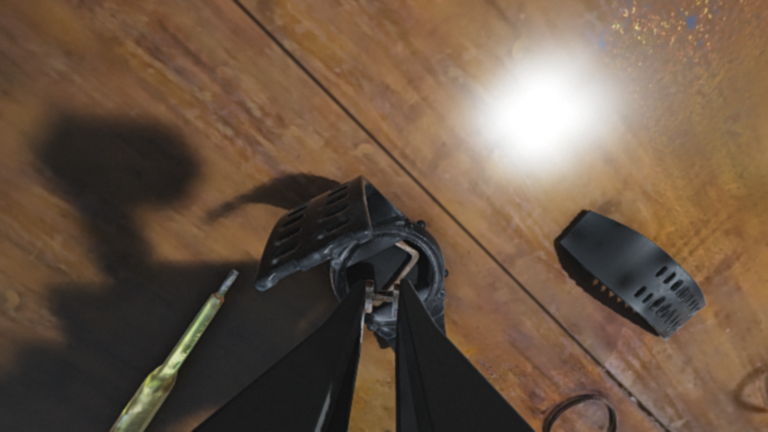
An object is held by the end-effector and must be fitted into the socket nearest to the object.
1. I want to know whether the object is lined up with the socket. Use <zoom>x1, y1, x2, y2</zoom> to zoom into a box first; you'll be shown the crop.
<zoom>280, 190, 470, 380</zoom>
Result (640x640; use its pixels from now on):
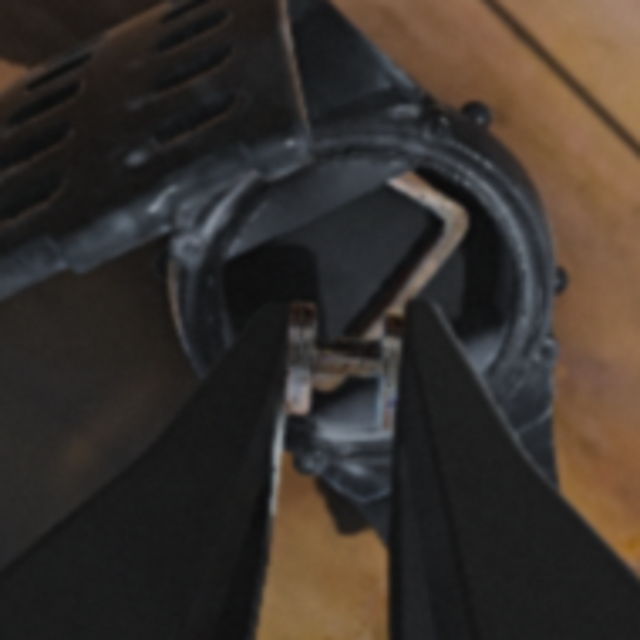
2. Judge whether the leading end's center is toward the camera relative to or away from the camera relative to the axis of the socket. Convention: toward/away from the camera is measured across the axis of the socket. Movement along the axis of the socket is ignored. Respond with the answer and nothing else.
away
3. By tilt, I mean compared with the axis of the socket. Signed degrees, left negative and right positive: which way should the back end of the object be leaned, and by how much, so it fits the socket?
+7°
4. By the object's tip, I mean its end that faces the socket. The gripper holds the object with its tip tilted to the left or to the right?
The tip is tilted to the right.
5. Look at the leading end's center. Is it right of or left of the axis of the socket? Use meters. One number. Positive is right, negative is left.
-0.0034
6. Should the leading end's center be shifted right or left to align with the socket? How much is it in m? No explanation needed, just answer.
right, 0.0034 m
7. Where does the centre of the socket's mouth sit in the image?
(369, 302)
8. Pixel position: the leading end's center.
(347, 357)
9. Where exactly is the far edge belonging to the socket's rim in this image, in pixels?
(387, 434)
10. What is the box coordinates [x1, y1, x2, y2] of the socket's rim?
[219, 160, 517, 435]
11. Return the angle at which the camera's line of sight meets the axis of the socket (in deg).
27 degrees
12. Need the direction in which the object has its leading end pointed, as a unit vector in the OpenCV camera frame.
[0.05, -0.32, 0.95]
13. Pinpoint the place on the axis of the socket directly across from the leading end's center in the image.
(374, 332)
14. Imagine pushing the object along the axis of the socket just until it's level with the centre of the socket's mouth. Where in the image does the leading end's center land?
(343, 325)
